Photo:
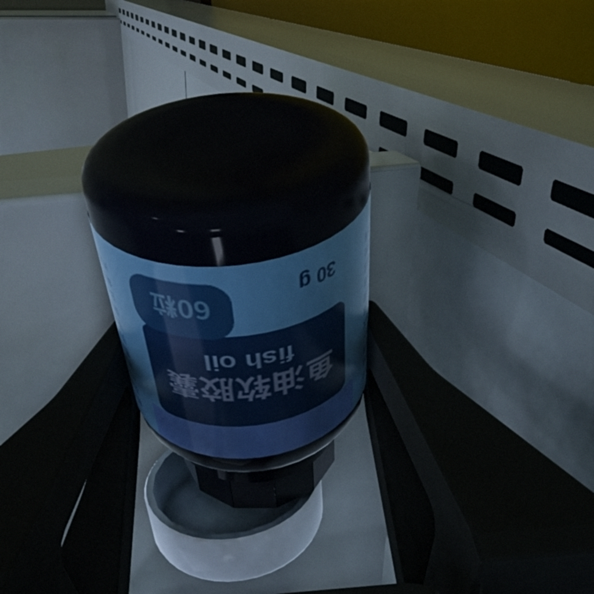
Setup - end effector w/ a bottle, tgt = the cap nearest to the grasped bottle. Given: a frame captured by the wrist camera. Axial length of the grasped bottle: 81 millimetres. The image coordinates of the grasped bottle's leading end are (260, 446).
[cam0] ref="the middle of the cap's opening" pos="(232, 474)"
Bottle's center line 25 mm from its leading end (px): (252, 372)
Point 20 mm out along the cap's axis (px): (222, 407)
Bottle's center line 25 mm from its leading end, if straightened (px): (250, 360)
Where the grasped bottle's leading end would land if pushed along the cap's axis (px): (262, 460)
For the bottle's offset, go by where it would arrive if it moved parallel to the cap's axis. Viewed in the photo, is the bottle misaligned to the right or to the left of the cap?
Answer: Right
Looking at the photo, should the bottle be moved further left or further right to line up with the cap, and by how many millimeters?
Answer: Further left, 7.7 mm
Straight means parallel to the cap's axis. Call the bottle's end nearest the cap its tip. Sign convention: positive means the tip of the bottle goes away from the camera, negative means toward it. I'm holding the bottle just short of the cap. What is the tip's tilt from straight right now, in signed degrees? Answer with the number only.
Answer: 11
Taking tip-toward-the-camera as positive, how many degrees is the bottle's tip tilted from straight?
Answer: -11 degrees
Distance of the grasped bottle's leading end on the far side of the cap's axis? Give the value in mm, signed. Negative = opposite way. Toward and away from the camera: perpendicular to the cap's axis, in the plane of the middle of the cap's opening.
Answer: +3.5
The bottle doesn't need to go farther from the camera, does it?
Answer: No, it doesn't.
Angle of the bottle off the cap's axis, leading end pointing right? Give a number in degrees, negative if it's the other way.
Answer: 0
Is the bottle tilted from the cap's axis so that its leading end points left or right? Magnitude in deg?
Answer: 0 deg
